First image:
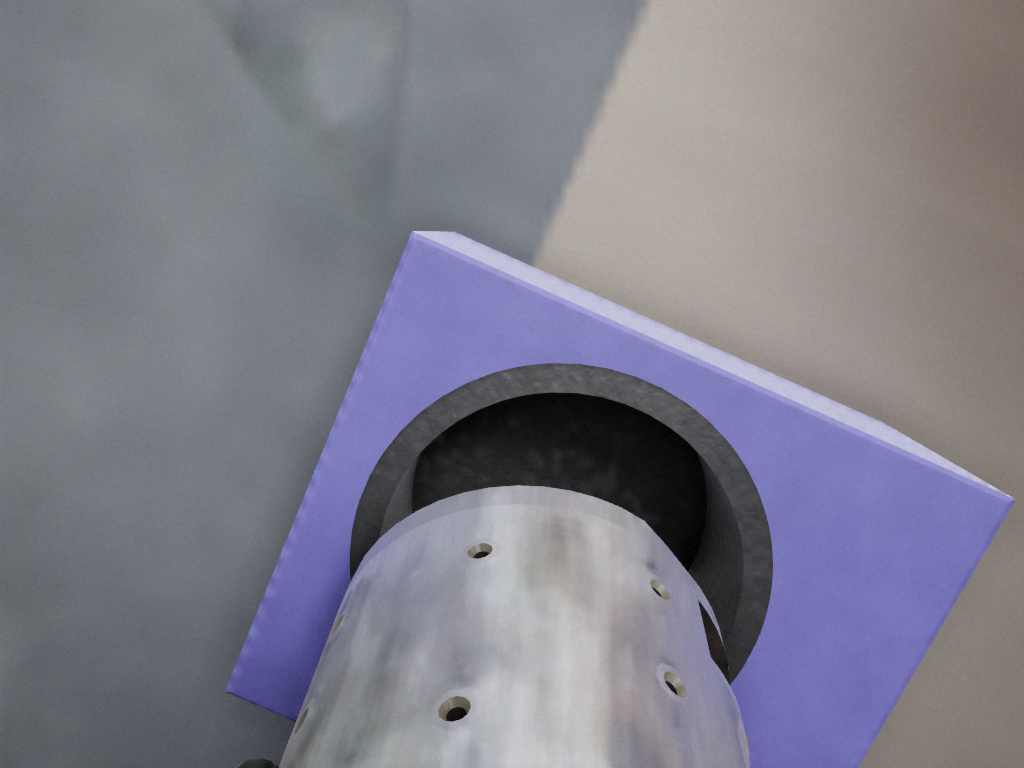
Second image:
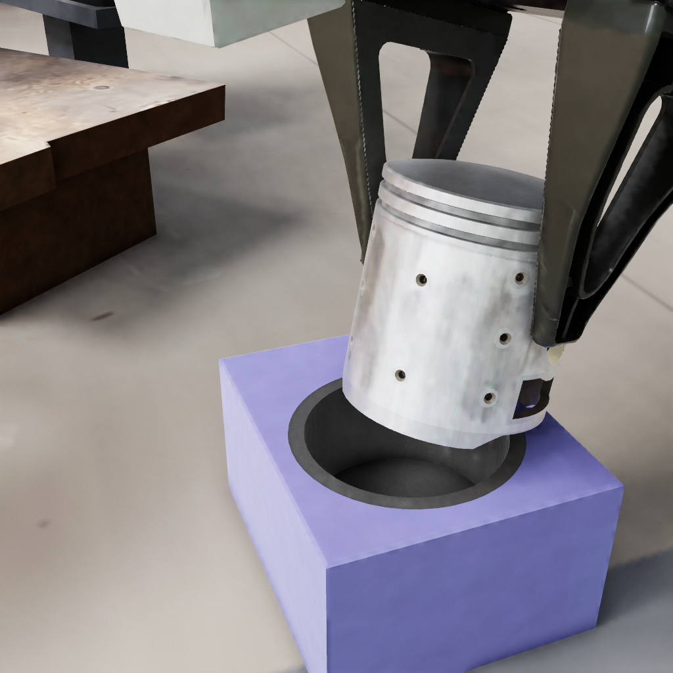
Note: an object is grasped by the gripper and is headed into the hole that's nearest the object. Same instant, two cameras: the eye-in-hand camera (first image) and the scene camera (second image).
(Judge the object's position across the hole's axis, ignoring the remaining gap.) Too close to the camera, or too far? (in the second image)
Too far.
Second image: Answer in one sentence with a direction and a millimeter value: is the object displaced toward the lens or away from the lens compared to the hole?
It is displaced 4 mm away from the lens.
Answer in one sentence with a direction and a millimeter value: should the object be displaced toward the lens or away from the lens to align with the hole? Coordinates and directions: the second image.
It should be displaced 4 mm toward the lens.
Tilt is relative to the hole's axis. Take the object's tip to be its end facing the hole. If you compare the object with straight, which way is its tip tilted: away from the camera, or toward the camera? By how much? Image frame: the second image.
Toward the camera, 10 degrees
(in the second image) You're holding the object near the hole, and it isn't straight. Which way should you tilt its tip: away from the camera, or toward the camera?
away
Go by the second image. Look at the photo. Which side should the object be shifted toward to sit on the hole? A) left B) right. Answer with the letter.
A
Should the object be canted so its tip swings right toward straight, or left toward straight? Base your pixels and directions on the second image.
Right
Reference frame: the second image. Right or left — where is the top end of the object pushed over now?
It is pushed over to the right.
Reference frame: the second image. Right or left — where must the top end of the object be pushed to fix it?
It must be pushed to the left.
